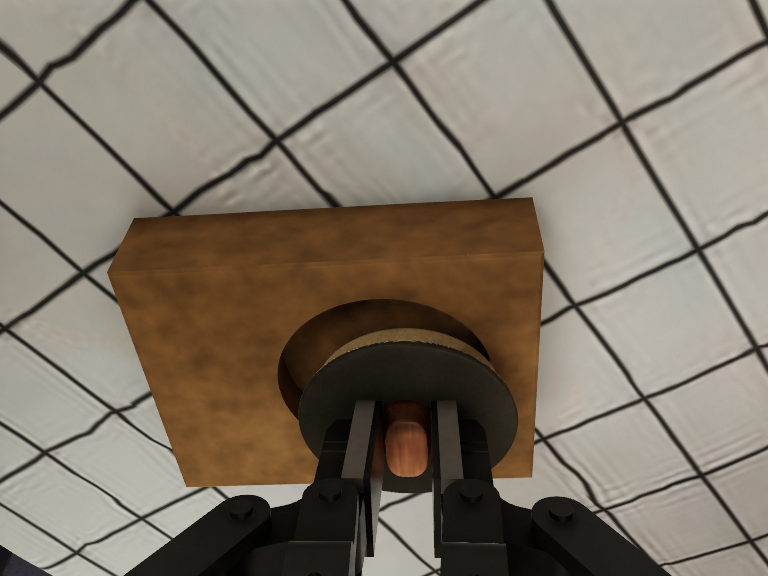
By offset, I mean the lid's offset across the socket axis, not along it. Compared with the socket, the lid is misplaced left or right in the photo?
Right

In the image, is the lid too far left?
No

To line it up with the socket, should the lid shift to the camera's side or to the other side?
the camera's side

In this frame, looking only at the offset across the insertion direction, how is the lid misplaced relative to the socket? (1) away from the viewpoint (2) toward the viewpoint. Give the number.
1

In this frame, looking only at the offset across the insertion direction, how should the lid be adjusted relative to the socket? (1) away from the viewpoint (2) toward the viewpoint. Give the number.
2
